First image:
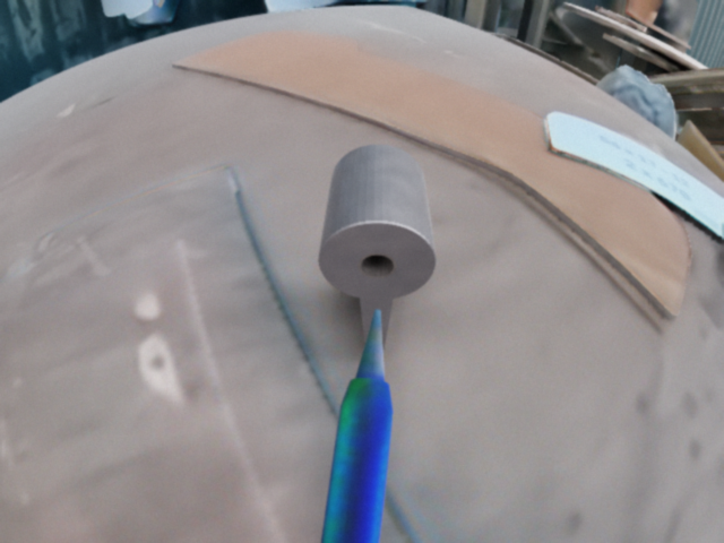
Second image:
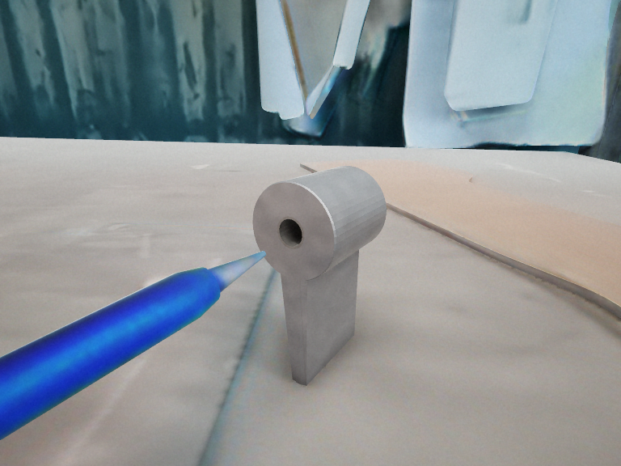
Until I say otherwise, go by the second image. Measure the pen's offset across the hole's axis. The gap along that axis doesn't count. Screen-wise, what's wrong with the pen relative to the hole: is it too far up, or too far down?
It's too far down on the screen.
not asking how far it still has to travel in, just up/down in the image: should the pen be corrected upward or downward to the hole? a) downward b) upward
b
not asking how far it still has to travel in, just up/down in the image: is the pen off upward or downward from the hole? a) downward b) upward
a
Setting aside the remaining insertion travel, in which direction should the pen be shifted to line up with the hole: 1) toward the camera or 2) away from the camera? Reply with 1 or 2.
1
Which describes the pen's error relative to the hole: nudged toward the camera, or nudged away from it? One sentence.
It's nudged away from the camera.
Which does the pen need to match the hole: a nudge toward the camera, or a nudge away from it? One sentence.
It needs a nudge toward the camera.
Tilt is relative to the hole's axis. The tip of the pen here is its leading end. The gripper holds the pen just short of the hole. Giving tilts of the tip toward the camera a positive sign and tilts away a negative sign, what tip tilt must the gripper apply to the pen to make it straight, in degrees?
-7°
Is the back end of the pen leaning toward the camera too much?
No
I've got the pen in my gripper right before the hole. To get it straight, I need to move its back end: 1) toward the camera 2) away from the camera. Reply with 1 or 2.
1
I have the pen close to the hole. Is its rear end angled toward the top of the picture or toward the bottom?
Bottom
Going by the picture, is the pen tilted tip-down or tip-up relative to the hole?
tip-up
